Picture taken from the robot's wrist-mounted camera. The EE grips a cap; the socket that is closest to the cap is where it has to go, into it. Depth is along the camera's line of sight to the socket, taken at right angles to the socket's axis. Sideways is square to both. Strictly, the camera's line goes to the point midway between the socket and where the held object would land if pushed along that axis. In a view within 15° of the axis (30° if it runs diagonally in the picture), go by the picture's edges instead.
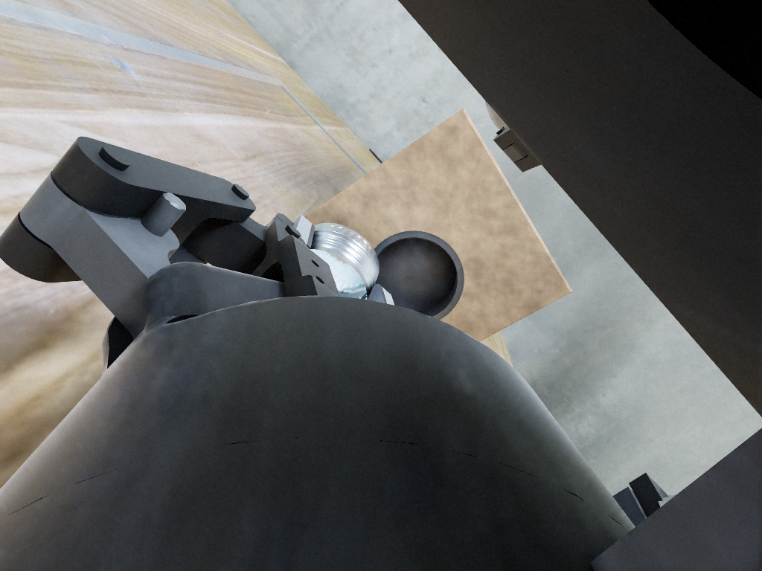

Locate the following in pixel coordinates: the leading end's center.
(338, 258)

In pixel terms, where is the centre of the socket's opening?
(413, 280)

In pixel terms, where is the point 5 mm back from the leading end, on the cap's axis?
(334, 266)

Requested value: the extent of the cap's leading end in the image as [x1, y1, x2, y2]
[297, 222, 379, 292]

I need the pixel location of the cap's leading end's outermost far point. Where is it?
(328, 287)

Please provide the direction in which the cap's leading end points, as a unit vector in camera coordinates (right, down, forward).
[0.26, -0.63, 0.73]

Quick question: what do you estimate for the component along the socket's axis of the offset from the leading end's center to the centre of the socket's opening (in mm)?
7 mm

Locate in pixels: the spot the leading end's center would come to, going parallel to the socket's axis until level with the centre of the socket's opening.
(341, 254)

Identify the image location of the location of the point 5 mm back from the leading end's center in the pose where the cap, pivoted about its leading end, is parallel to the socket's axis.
(335, 262)

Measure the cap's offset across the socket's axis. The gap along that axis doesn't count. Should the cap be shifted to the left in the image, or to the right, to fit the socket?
It should be shifted to the right.

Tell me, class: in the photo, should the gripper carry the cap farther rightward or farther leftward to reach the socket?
It should carry it farther rightward.

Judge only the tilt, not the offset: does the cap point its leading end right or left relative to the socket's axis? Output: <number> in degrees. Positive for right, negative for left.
+1

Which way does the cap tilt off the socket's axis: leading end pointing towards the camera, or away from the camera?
towards
